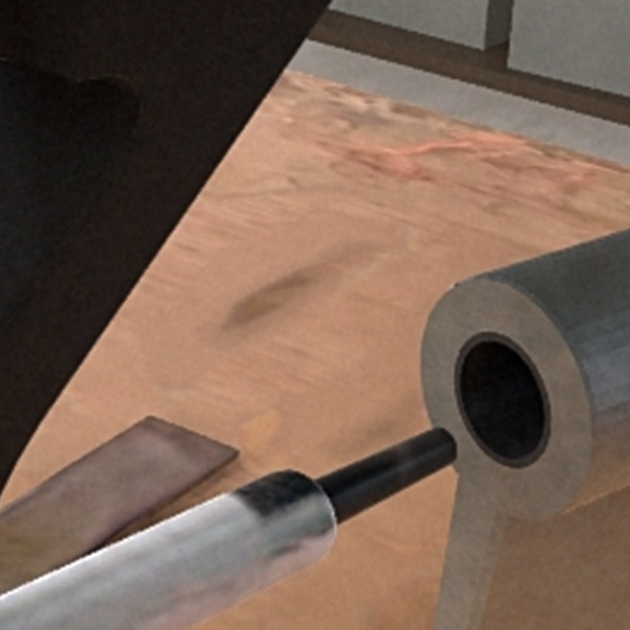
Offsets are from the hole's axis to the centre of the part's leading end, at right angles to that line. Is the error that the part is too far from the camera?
Yes
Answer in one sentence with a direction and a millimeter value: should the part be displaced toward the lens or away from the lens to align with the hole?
It should be displaced 1.8 mm toward the lens.
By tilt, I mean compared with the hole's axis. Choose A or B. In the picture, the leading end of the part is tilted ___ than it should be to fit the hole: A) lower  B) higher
B
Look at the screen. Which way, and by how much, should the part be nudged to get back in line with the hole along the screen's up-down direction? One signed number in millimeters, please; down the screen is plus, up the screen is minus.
-2.2 mm
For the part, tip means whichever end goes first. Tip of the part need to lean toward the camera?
Yes
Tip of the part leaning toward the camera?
No
